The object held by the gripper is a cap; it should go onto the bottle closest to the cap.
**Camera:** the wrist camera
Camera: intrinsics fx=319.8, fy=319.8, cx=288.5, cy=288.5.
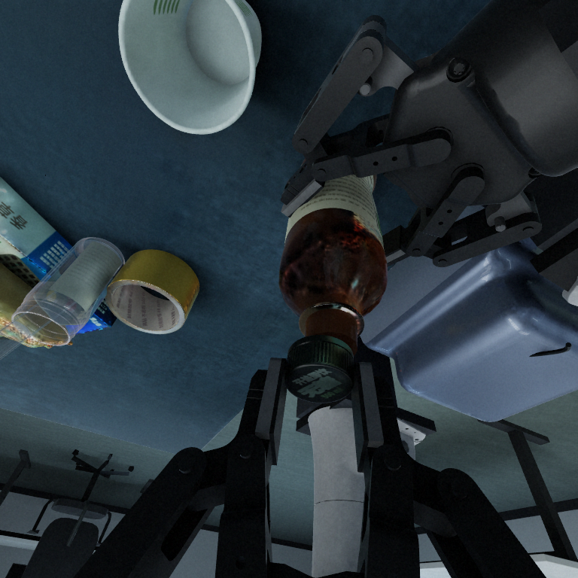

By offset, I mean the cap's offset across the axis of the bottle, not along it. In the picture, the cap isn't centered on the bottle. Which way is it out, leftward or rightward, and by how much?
Leftward, 5 mm
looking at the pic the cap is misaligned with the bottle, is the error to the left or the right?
to the left
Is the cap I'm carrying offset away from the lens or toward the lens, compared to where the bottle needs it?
It's offset away from the lens.
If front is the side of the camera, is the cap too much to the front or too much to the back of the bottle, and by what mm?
Too much to the back, 2 mm.
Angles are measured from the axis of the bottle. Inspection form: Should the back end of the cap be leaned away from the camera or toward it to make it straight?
The back end should be leaned 4° away from the camera.
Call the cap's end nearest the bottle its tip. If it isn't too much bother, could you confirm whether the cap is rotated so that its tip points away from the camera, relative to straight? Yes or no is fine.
Yes
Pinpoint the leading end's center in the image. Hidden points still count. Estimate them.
(320,356)
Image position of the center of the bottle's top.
(330,348)
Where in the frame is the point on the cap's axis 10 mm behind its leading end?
(319,374)
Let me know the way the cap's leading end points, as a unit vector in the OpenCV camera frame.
[0.09, -0.64, 0.76]
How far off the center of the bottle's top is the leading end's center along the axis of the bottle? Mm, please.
3 mm
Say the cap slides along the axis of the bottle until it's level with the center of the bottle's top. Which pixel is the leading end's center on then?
(320,350)
